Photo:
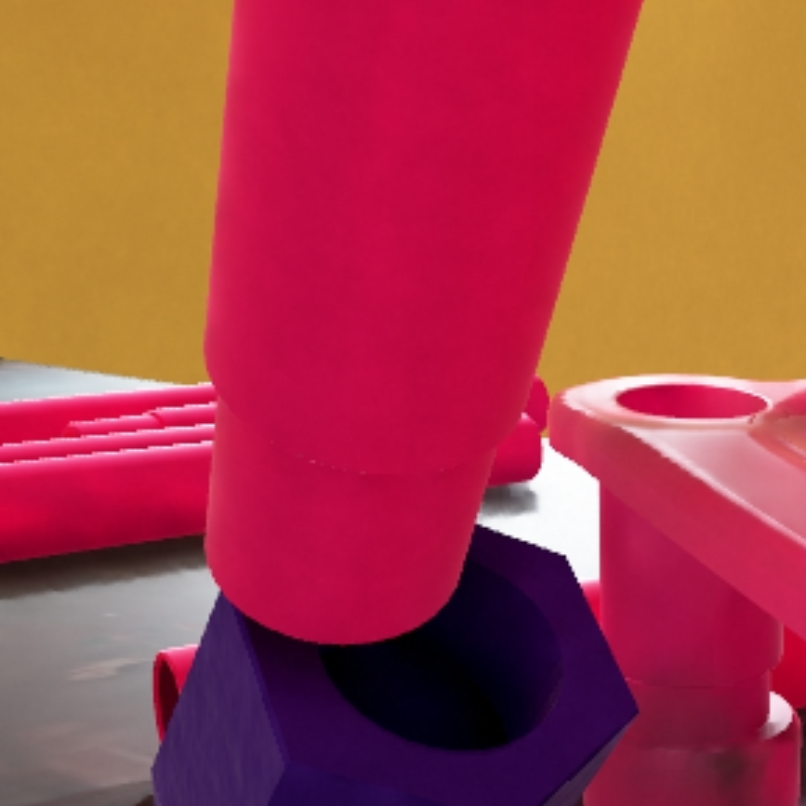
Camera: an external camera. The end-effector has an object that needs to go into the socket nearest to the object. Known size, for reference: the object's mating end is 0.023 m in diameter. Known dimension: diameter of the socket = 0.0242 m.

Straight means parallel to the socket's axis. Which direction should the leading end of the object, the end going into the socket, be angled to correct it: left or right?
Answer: left
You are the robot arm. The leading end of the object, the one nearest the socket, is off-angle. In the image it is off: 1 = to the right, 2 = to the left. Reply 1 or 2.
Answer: 1
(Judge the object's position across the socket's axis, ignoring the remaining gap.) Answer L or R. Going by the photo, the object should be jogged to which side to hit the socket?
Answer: R
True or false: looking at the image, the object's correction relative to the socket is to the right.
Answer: True
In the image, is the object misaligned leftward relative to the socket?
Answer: Yes
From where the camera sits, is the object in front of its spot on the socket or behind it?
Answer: behind
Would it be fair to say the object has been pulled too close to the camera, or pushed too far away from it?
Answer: pushed
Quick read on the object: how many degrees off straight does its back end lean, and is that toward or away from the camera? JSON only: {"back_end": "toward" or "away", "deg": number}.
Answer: {"back_end": "toward", "deg": 3.2}
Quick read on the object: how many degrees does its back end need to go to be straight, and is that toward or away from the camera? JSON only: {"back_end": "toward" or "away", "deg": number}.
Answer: {"back_end": "away", "deg": 3.2}
